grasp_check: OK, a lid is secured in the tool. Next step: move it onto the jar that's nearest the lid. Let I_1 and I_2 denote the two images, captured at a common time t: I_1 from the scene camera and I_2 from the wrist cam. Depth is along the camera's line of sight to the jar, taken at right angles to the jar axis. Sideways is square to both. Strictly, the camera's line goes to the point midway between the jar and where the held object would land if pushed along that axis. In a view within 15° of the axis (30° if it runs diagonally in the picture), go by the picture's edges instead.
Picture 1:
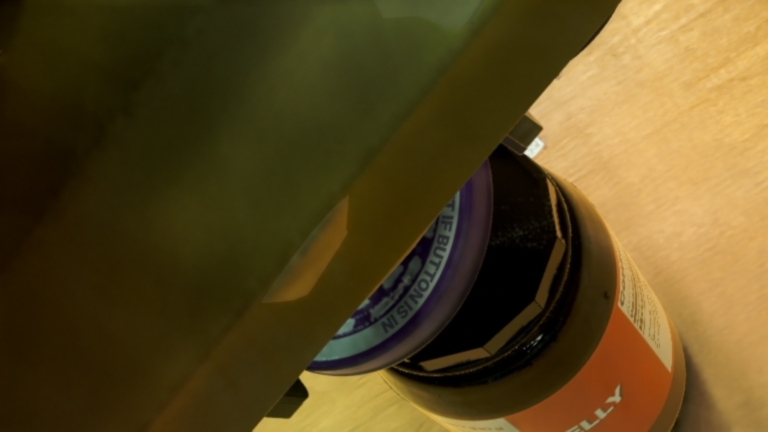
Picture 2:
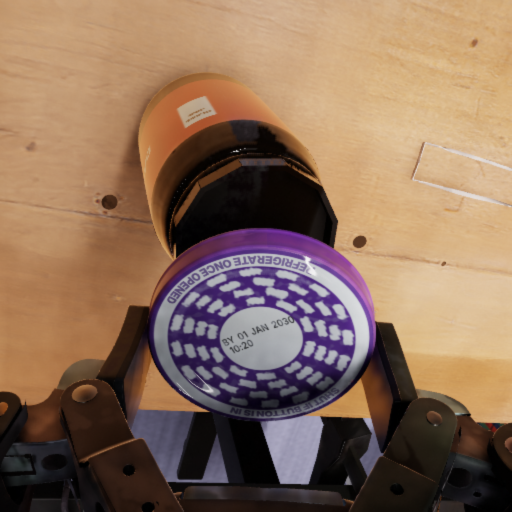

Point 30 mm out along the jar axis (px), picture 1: x=384, y=189
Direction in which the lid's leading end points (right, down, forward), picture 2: [0.02, -0.54, 0.84]
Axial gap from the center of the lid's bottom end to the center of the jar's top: 40.8 mm
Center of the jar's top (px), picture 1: x=434, y=239
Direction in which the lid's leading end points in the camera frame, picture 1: [0.52, 0.16, 0.84]
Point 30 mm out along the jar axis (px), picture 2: x=280, y=287

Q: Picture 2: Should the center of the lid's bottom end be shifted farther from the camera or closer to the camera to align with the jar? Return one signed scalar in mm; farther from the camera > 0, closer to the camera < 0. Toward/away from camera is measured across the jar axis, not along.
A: -1.5

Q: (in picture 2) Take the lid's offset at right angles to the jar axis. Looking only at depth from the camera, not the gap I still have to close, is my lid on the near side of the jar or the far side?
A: It's on the far side.
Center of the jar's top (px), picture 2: x=258, y=243
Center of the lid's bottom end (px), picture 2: x=261, y=324

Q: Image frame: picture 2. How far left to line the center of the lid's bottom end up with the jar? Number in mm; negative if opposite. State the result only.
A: -10.0
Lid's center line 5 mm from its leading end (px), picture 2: x=261, y=335
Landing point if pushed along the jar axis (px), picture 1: x=421, y=278
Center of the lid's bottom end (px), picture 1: x=348, y=213

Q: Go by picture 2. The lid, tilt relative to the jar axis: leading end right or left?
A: Right

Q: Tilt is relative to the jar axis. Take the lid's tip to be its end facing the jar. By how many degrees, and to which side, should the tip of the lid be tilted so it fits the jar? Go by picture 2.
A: 14° to the left
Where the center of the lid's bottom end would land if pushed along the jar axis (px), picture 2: x=234, y=258
